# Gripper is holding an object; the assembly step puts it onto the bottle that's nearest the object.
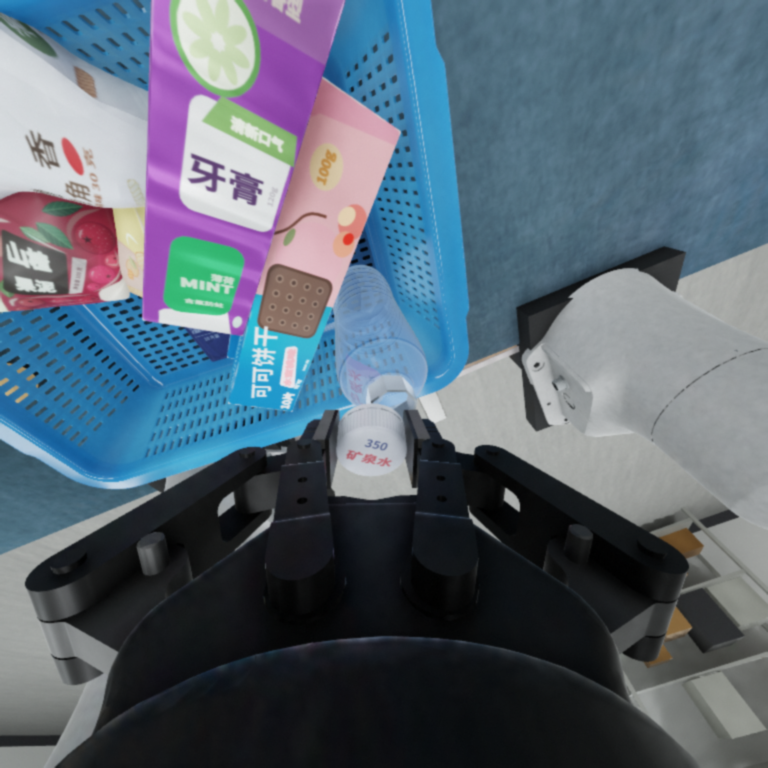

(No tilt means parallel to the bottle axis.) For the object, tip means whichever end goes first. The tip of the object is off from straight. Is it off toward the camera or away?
away
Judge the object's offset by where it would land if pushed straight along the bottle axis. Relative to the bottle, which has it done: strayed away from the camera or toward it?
toward
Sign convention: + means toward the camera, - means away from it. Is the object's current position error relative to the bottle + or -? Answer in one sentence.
The error is +.
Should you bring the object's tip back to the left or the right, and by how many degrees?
The left, 7°
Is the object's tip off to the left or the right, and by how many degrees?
The right, 7°
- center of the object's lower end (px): (371, 428)
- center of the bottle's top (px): (393, 408)
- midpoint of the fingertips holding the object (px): (371, 432)
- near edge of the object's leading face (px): (364, 403)
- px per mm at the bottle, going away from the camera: 1.4
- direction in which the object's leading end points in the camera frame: [-0.04, -0.57, 0.82]
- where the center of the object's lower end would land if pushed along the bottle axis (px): (368, 411)
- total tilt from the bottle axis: 7 degrees
